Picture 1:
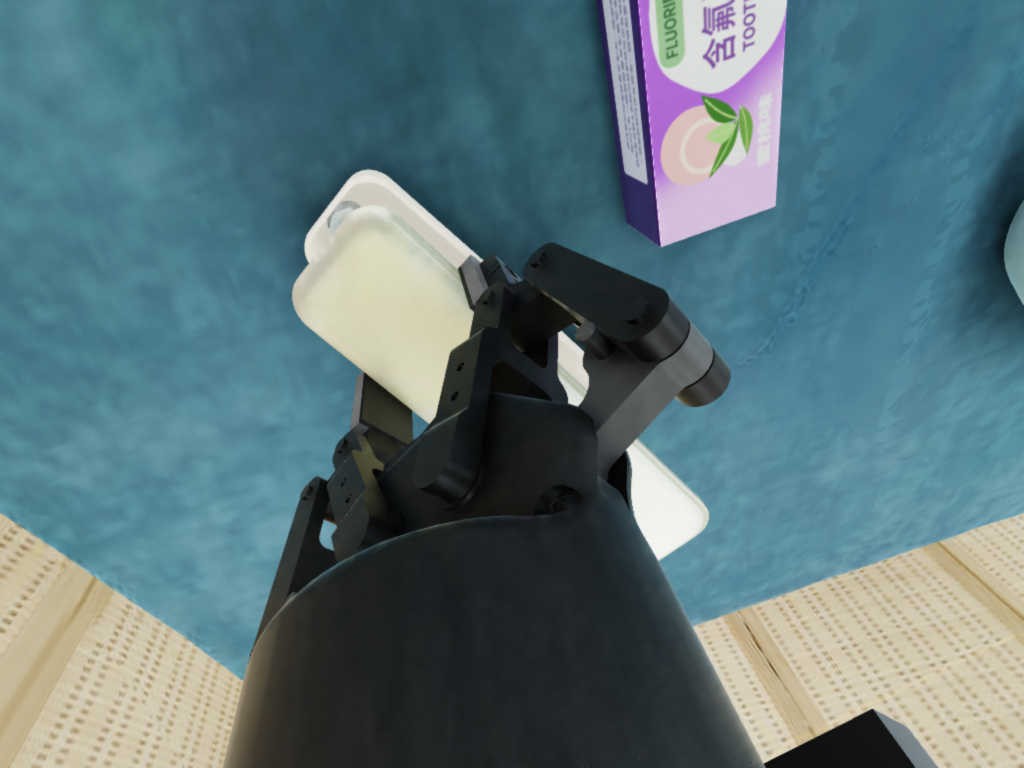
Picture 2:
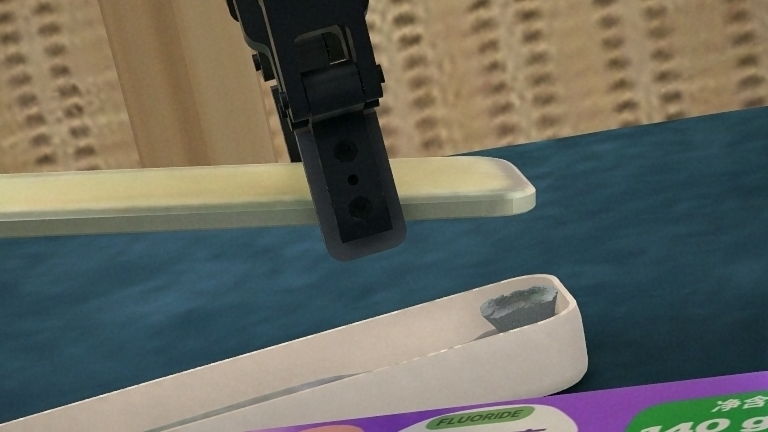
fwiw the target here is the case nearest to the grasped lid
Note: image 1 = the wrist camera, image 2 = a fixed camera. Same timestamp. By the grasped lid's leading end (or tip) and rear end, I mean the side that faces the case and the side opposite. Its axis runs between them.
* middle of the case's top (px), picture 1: [499, 346]
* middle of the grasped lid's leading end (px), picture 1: [524, 418]
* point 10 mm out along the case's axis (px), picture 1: [503, 356]
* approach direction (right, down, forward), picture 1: [-0.20, -0.56, 0.81]
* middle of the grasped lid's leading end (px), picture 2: [169, 208]
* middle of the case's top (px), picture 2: [232, 384]
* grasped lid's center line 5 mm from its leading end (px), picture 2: [168, 190]
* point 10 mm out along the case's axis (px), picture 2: [223, 351]
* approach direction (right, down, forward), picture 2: [0.24, 0.93, 0.26]
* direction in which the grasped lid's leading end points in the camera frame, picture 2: [0.01, 0.97, 0.23]
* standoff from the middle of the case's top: 52.9 mm
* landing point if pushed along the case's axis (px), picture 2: [218, 385]
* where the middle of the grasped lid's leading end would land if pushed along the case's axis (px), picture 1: [501, 353]
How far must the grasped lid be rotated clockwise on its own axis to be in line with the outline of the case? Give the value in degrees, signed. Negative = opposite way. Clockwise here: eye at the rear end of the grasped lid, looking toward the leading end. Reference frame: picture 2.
0.1
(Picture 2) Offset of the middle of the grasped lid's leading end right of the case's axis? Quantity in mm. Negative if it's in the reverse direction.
-3.9
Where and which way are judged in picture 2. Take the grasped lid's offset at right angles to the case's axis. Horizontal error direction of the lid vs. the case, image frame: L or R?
L
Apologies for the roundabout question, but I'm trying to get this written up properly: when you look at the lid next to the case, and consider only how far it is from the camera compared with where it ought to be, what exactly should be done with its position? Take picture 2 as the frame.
Move it closer to the camera
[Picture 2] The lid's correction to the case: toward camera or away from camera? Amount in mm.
Toward camera, 2.3 mm.
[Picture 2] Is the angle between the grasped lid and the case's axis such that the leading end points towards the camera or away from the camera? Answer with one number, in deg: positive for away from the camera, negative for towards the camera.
-0.5
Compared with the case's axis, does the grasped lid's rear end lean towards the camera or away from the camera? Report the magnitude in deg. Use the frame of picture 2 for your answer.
away, 0.5°
